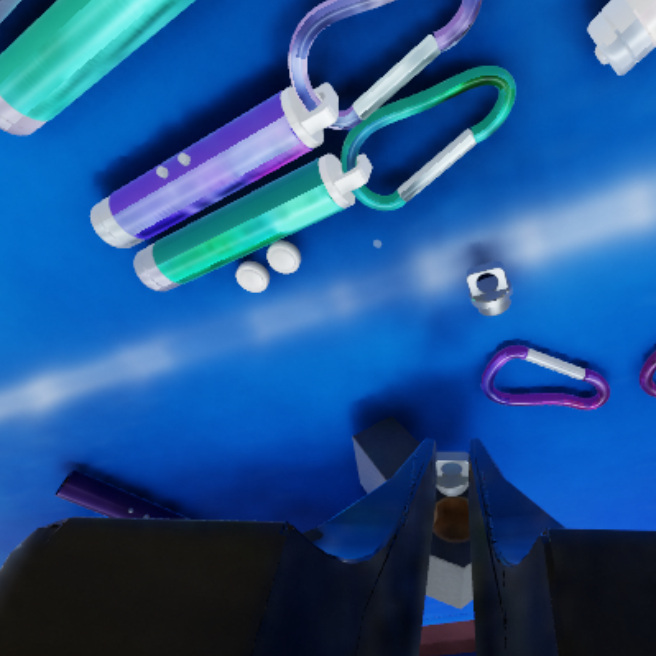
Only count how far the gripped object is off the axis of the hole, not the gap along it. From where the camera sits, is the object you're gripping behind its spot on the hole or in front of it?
Behind

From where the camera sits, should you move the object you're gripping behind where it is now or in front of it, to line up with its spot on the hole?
In front

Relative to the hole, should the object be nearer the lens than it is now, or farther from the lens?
Nearer

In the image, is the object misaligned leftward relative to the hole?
Yes

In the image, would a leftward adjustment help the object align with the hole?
No
